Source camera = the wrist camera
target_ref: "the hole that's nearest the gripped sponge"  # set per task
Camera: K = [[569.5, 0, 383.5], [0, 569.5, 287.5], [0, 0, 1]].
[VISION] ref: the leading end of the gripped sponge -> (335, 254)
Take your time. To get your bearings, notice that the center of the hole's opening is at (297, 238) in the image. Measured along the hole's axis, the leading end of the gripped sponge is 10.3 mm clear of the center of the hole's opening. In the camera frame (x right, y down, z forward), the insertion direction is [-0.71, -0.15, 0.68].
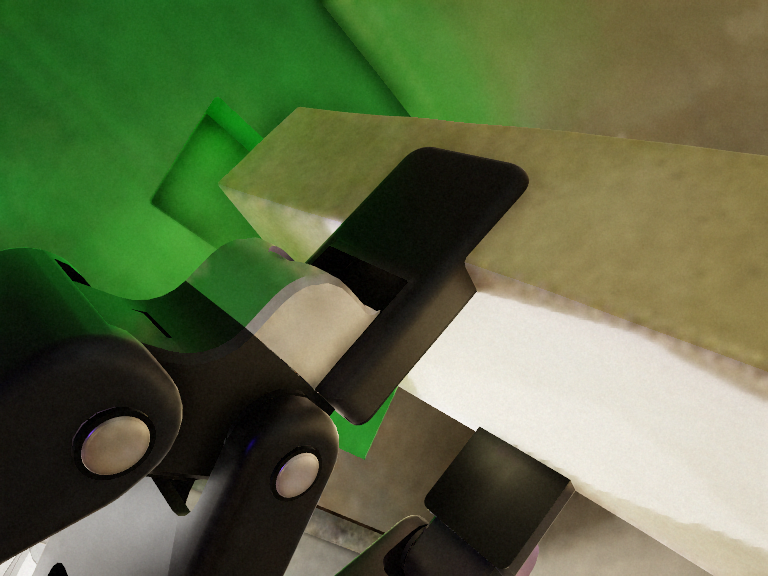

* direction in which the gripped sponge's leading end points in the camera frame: [-0.66, -0.29, 0.69]
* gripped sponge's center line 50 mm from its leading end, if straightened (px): (518, 285)
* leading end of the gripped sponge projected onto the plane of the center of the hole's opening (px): (308, 249)
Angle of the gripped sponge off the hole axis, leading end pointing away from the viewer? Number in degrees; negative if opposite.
2
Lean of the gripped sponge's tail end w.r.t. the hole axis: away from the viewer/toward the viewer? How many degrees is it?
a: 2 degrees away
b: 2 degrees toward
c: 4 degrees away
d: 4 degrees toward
b
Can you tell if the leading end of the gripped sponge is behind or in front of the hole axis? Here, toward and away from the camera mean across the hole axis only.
behind
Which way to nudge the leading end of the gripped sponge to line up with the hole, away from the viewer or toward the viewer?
toward
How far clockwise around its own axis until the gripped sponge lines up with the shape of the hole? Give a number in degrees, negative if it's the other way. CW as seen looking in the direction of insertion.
-12
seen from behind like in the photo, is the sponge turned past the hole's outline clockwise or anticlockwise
clockwise
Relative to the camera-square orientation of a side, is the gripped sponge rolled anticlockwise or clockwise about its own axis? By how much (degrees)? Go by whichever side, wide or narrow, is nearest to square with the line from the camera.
clockwise, 25 degrees
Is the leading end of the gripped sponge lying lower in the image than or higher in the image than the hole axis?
lower
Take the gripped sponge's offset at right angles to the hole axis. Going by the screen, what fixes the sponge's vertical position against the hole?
Bring it higher
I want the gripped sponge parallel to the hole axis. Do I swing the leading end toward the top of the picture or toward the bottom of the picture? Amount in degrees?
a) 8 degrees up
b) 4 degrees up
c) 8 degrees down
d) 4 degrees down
c
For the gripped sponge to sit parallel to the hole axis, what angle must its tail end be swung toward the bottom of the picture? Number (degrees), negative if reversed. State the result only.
-8
